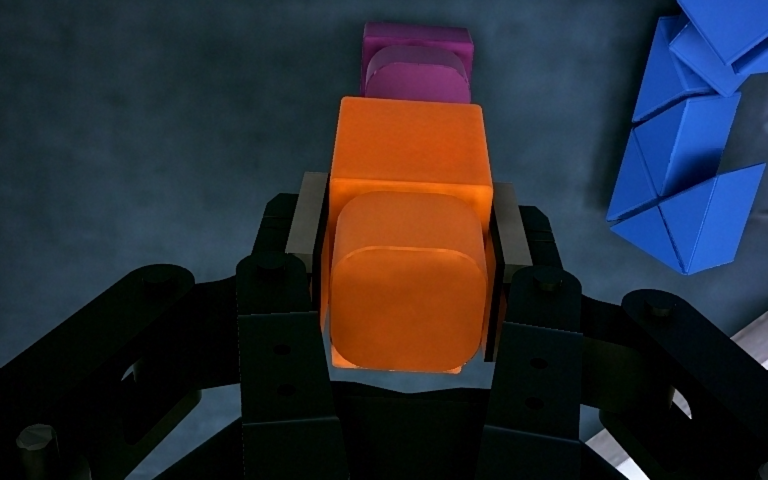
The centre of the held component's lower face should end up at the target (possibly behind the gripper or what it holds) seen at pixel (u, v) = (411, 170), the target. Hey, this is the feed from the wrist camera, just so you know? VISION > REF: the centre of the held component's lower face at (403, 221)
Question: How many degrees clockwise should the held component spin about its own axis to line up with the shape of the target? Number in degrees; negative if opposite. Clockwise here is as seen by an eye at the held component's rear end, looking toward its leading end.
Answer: 1
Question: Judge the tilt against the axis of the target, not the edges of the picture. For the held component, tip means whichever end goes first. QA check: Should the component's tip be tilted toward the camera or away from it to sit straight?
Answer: The tip should be tilted 8° away from the camera.
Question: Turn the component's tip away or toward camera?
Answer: away
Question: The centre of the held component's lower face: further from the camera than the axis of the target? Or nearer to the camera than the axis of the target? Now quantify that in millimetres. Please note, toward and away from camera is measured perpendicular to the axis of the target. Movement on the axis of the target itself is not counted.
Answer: nearer, 1.8 mm
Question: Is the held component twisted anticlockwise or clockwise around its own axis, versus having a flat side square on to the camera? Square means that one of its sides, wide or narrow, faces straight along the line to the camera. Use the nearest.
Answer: clockwise
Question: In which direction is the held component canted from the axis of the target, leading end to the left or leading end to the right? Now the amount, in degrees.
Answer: right, 1°
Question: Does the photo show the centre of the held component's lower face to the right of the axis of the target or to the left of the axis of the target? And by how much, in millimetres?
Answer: left, 2.5 mm
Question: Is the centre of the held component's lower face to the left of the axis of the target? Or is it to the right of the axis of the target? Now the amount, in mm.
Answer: left, 2.5 mm
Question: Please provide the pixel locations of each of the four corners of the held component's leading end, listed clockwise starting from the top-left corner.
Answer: (341, 95), (482, 102), (457, 327), (337, 322)
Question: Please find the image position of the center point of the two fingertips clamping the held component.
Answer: (405, 229)
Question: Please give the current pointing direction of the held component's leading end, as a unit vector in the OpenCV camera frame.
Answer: [0.02, -0.55, 0.83]
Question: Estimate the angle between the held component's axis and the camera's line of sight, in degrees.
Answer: 32°
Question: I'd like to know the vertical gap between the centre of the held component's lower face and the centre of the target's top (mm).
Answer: 37.1 mm
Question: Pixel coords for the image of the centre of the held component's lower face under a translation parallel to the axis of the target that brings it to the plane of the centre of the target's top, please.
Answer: (402, 164)
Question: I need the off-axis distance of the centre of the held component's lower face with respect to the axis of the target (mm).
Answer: 3.1 mm
